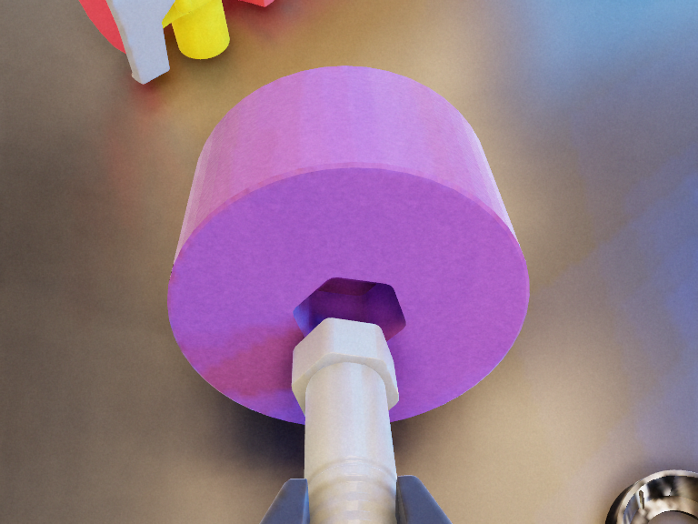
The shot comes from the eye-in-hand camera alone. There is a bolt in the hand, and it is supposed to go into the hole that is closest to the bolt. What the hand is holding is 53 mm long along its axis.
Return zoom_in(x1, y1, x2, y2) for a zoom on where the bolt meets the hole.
zoom_in(100, 134, 490, 524)
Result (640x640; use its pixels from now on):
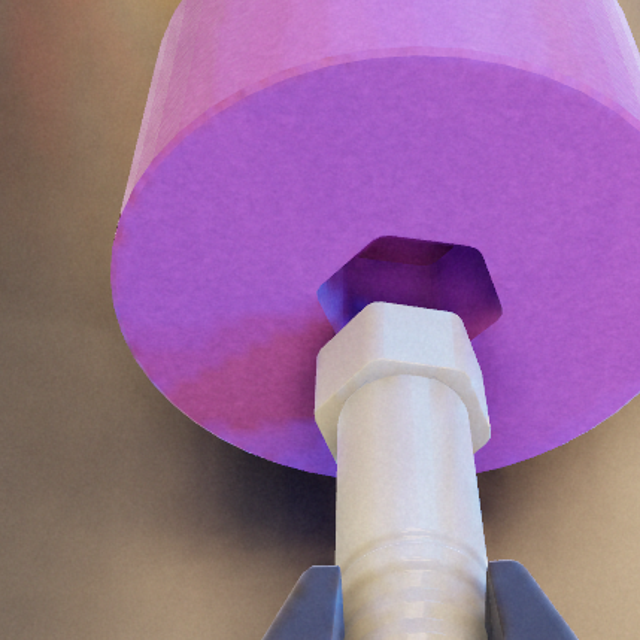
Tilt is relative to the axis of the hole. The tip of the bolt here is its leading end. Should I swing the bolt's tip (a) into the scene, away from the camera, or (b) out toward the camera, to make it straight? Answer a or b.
b
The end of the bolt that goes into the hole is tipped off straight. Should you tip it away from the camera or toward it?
toward
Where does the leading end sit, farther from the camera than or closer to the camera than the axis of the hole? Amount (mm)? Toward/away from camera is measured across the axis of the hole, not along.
8 mm farther
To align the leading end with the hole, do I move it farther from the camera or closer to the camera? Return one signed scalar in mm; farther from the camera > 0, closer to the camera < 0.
-8
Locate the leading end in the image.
[400, 366]
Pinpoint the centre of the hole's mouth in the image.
[410, 303]
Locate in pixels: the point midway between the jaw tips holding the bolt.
[414, 615]
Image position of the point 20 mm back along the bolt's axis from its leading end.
[406, 482]
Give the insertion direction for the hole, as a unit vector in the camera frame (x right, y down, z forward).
[-0.05, -0.64, 0.77]
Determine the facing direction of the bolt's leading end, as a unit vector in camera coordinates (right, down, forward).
[-0.04, -0.51, 0.86]
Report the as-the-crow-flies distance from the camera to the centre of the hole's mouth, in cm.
13.7 cm
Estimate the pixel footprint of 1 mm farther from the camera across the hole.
5.9
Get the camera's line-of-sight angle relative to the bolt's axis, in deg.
39
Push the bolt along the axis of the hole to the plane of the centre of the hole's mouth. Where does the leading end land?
[399, 348]
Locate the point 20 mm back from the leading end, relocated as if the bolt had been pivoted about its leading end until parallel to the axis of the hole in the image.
[407, 501]
